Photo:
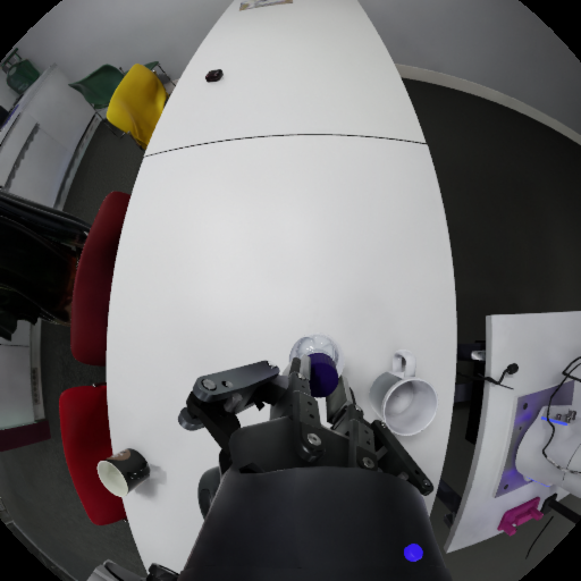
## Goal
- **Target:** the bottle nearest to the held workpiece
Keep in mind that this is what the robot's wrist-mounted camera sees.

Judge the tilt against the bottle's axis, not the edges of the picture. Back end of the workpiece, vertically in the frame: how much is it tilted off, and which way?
14°, down
